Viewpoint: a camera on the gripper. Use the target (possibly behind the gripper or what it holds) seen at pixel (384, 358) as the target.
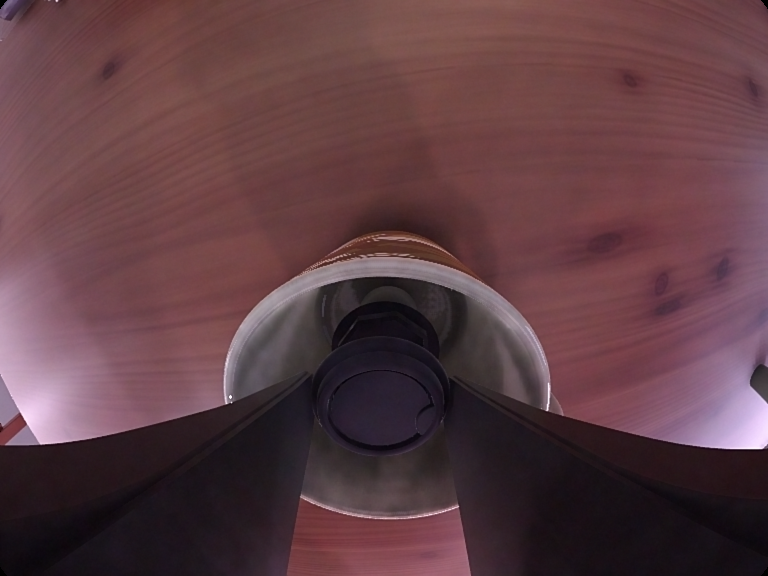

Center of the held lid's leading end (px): (380, 397)
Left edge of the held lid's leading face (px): (311, 392)
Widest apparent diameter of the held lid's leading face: 138 px
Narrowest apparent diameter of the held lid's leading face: 109 px
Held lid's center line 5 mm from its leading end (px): (380, 409)
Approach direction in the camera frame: [0.04, -0.31, 0.95]
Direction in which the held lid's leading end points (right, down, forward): [-0.03, -0.31, 0.95]
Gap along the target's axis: 20.8 mm
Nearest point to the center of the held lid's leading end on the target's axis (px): (381, 398)
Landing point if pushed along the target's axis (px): (383, 357)
